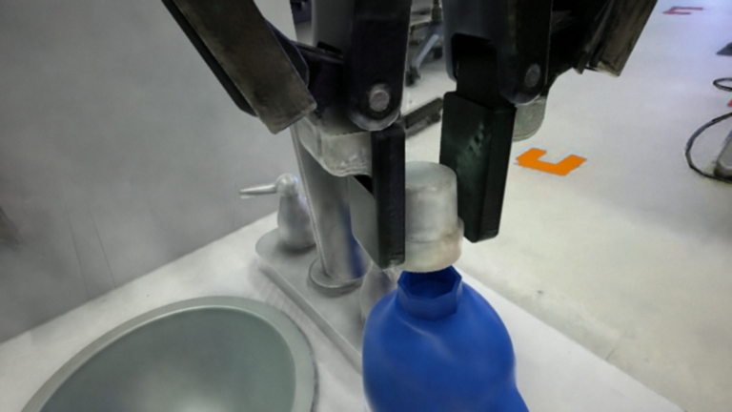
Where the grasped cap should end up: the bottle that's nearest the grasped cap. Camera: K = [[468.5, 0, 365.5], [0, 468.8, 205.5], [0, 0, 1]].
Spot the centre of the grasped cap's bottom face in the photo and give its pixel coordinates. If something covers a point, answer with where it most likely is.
(418, 248)
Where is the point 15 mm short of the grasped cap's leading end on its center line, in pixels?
(420, 202)
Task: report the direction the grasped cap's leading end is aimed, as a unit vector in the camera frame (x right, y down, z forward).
[0.02, 0.89, 0.46]
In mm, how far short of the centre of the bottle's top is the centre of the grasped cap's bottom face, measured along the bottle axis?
13.9 mm
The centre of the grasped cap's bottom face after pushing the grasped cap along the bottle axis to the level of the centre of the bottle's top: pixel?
(421, 284)
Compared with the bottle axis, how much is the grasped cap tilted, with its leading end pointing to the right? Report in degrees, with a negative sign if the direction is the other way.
-6
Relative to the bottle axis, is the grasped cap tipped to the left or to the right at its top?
right
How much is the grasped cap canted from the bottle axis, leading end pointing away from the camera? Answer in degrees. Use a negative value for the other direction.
-6
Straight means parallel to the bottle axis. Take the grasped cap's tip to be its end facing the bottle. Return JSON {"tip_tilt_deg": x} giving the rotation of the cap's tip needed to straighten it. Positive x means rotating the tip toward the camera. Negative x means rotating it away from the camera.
{"tip_tilt_deg": -6}
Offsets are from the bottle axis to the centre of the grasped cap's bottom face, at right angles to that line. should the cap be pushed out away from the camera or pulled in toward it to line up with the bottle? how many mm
pushed out away from the camera, 2.1 mm
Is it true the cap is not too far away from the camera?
Yes
